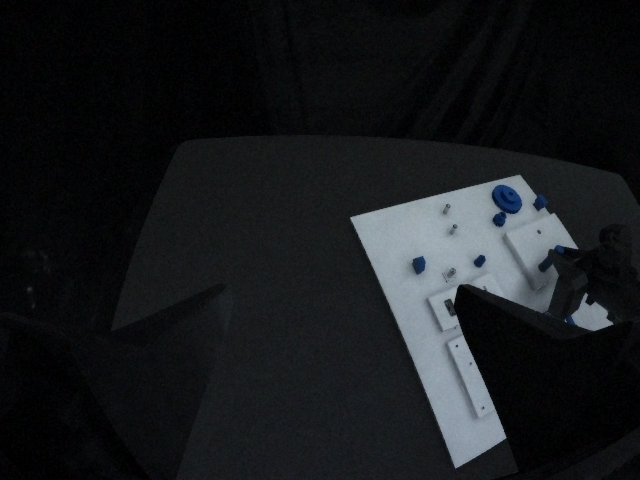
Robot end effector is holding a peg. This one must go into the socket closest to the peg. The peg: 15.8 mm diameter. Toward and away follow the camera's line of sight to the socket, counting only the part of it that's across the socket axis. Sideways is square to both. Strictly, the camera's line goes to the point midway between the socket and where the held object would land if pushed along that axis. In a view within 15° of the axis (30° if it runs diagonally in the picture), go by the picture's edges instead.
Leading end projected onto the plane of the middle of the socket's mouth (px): [543, 267]
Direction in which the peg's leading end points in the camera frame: [0.02, 0.59, 0.81]

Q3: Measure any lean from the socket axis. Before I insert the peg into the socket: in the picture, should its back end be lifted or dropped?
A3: Dropped

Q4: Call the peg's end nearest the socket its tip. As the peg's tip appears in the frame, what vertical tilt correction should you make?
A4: Tip tilted up
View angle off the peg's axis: 49°
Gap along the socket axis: 1.8 mm
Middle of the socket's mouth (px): [542, 267]
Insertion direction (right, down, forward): [0.01, 0.53, 0.85]
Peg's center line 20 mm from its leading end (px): [550, 259]

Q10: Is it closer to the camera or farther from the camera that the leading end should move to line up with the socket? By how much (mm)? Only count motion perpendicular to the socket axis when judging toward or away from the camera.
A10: Can't tell exactly from this view: somewhere between 7.0 mm closer and 4.0 mm farther. A closer look or another angle would help.
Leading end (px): [544, 266]
